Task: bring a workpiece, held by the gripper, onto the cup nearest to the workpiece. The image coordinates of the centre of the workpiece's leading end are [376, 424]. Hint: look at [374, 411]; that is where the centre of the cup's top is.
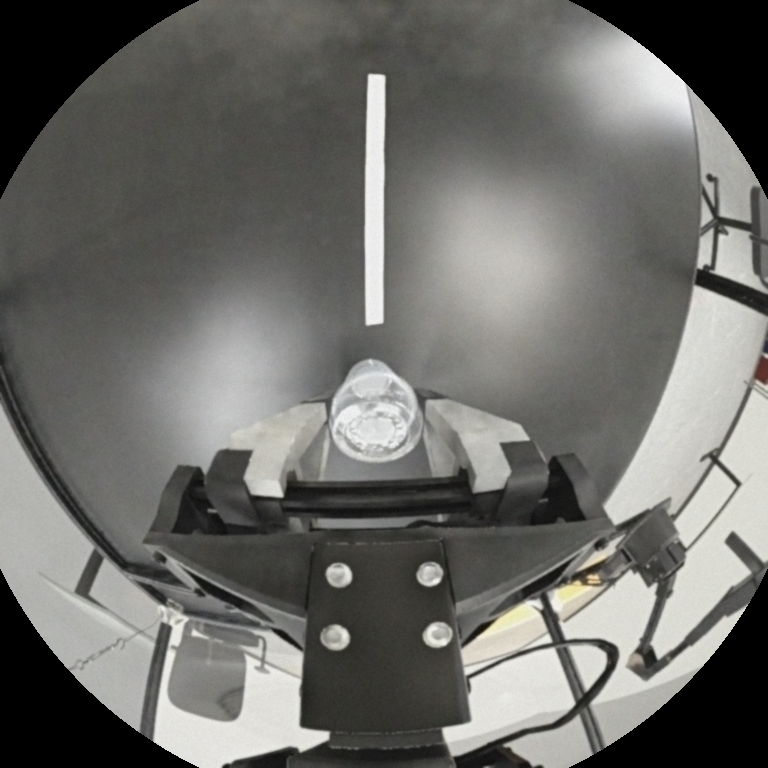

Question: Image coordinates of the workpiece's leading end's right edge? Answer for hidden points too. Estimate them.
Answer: [423, 419]
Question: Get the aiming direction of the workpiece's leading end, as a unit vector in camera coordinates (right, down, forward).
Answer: [-0.04, -0.58, 0.81]
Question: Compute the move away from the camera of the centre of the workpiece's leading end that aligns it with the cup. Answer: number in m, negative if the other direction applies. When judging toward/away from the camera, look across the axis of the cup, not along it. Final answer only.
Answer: -0.005
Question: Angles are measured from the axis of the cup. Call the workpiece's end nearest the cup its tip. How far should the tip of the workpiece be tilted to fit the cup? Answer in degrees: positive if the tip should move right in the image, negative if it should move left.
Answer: -5°
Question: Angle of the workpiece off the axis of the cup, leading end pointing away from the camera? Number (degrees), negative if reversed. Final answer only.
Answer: -8
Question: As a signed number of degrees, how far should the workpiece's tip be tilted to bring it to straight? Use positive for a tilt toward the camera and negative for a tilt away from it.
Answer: -8°
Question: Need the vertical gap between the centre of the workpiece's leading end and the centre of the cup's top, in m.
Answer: 0.004
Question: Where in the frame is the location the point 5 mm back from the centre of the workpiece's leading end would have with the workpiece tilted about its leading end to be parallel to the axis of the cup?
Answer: [377, 430]
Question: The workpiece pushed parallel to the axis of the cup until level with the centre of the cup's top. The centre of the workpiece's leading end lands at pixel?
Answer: [375, 419]
